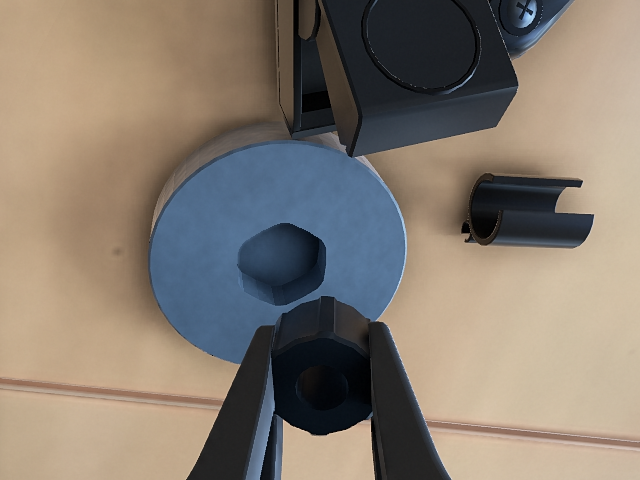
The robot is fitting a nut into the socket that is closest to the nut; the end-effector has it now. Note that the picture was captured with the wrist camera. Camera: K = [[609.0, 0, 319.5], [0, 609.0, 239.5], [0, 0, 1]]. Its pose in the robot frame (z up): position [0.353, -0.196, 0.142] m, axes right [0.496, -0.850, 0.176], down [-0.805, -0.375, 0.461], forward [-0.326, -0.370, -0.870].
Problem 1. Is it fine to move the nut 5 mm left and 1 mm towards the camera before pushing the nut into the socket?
No. Swing the nut's back end 10° right and 10° away from the camera, pivoting on its leading end. Then make that move, and push it straight in.
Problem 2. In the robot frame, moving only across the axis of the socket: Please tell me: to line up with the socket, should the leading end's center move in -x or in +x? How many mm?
-x, 2 mm
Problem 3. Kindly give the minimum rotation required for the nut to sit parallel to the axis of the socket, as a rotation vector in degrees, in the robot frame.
[14, 0, 0]
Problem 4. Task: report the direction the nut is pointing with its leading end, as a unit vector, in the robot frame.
[0.00, -0.24, -0.97]
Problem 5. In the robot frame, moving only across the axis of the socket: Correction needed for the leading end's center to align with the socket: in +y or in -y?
+y
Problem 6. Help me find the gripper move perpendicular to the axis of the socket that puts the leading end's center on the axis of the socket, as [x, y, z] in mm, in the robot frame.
[-2.0, 4.3, 0.0]
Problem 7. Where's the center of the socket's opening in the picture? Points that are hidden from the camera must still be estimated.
(282, 265)
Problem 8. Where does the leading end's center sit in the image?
(324, 342)
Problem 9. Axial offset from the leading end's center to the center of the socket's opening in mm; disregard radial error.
31 mm
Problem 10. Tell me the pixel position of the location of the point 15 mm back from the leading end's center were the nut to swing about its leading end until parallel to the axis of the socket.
(339, 393)
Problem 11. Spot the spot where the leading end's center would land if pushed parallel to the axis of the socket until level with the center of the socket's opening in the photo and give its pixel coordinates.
(301, 265)
